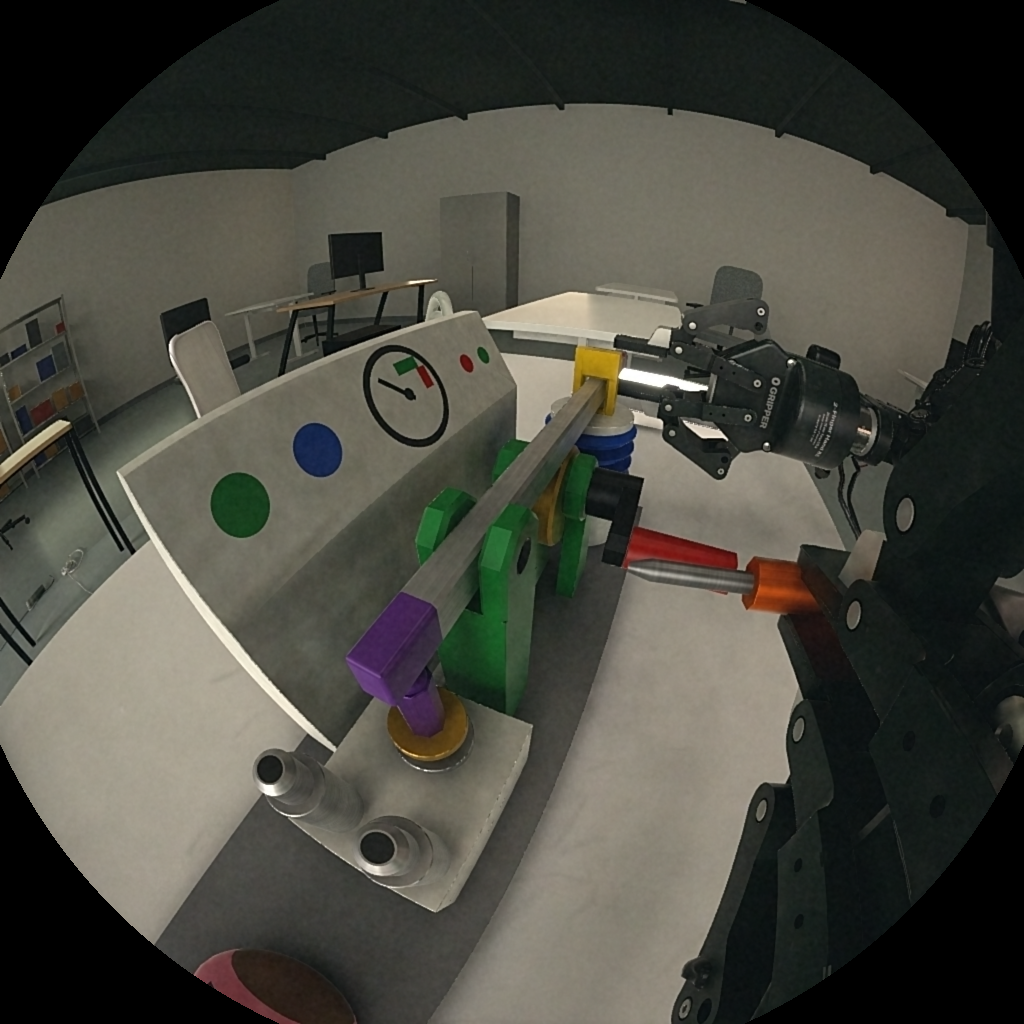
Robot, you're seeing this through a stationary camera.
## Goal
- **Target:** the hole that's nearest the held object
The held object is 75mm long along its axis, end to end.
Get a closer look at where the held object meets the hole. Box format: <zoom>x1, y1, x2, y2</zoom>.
<zoom>440, 430, 720, 710</zoom>
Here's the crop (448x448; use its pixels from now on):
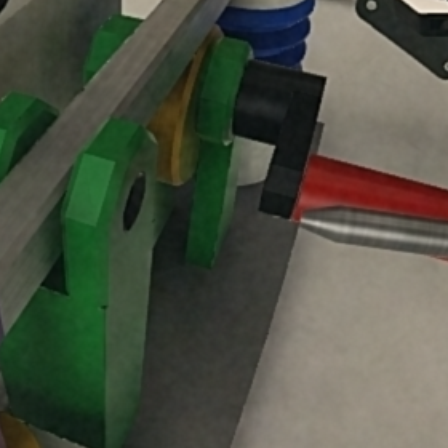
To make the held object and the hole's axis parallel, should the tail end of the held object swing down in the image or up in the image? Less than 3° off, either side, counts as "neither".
Down
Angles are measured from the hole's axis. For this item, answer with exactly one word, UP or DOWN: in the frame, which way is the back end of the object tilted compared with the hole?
UP
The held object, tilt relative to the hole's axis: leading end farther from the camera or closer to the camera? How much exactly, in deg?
Closer, 1°
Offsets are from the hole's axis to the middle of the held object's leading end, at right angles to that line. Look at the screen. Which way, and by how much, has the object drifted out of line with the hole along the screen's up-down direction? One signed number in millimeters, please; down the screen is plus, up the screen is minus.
-5 mm
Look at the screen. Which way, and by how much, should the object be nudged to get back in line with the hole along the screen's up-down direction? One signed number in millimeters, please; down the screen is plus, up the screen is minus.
+5 mm
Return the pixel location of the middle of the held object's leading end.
(300, 218)
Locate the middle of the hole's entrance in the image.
(134, 202)
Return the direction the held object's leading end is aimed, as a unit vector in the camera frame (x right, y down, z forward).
[-0.95, -0.13, 0.28]
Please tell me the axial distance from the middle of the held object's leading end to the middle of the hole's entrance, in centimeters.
2.7 cm
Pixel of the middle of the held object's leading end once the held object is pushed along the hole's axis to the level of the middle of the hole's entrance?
(144, 173)
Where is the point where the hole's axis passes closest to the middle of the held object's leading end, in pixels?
(291, 248)
